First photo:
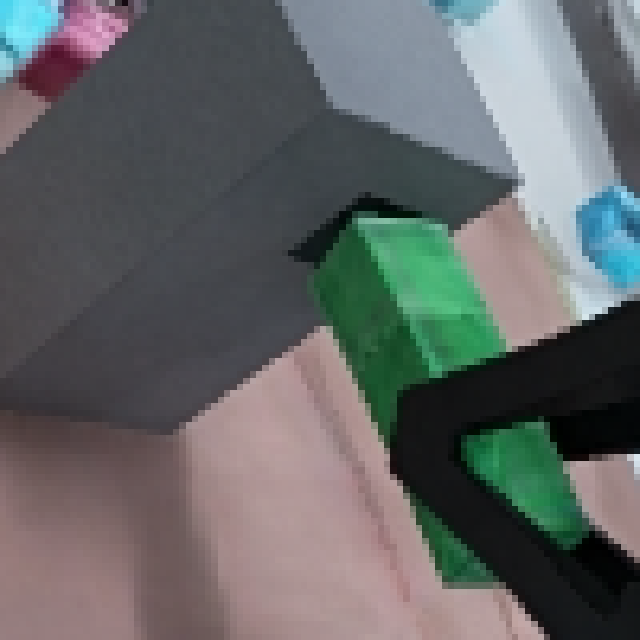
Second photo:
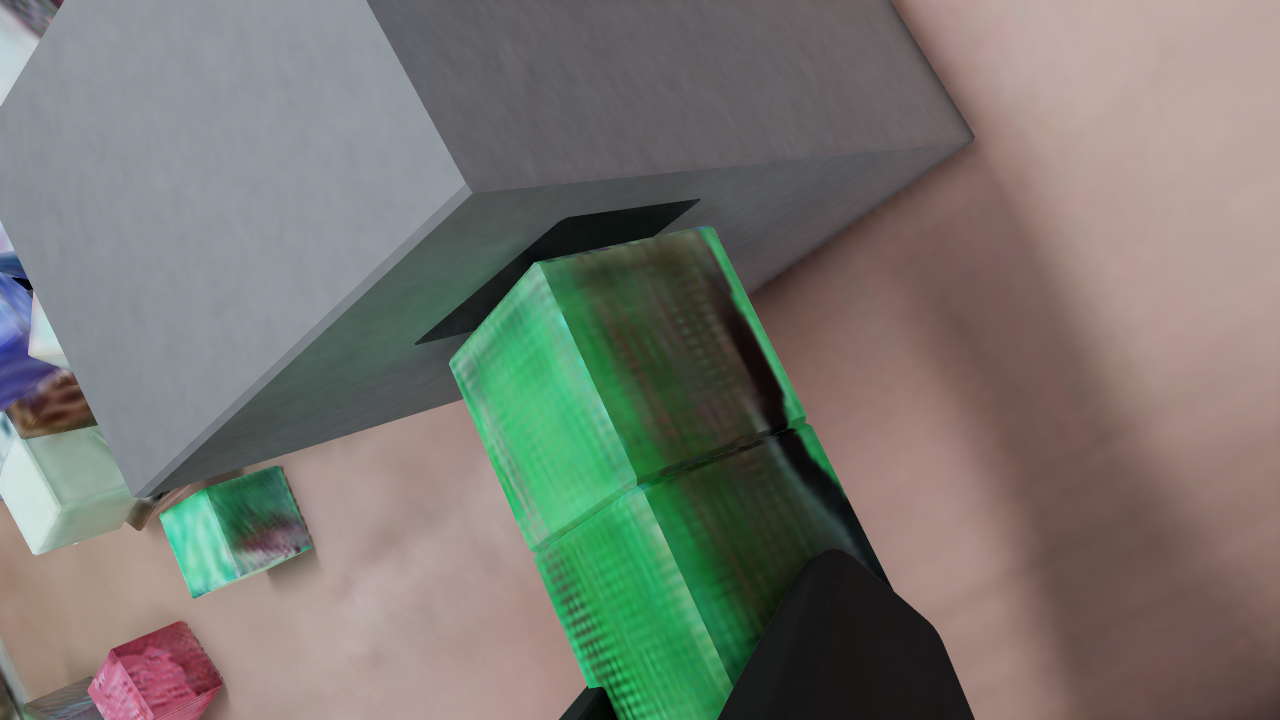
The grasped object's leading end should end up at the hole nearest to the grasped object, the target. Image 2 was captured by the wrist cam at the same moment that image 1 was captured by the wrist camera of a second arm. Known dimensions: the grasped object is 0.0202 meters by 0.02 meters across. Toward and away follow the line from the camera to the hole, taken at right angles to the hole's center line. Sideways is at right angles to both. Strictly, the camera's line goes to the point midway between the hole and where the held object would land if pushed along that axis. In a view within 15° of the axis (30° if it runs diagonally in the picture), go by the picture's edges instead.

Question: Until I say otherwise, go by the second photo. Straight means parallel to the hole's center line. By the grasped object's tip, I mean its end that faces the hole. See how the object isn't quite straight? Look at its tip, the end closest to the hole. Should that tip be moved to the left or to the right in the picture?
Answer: Left
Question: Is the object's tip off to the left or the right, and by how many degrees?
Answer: The right, 4°
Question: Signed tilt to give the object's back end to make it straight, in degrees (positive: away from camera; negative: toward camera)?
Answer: +4°
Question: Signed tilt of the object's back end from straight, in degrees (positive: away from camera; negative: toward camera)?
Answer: -4°
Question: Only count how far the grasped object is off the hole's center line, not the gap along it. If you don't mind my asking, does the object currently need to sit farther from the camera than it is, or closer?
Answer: farther
